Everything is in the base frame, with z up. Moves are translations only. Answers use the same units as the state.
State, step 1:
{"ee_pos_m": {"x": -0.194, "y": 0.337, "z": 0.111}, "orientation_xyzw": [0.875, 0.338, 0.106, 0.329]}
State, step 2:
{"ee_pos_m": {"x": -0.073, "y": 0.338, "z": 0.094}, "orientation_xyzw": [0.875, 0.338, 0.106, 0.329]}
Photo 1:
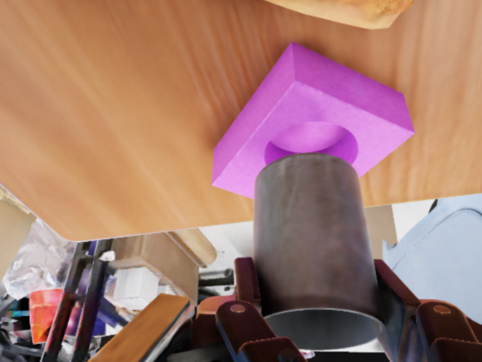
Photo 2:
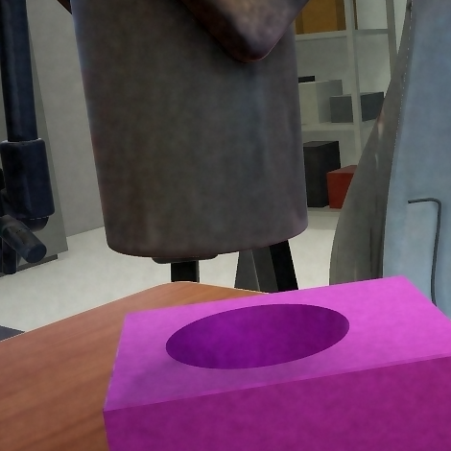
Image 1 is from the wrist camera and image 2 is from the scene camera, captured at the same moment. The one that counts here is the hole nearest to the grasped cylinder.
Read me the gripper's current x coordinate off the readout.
-0.073 m
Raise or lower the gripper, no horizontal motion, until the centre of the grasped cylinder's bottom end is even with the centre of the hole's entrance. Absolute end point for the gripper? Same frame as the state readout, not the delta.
{"x": -0.073, "y": 0.338, "z": 0.066}
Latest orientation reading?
[0.875, 0.338, 0.106, 0.329]
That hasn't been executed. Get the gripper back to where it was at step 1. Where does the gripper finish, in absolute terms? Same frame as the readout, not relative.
{"x": -0.194, "y": 0.337, "z": 0.111}
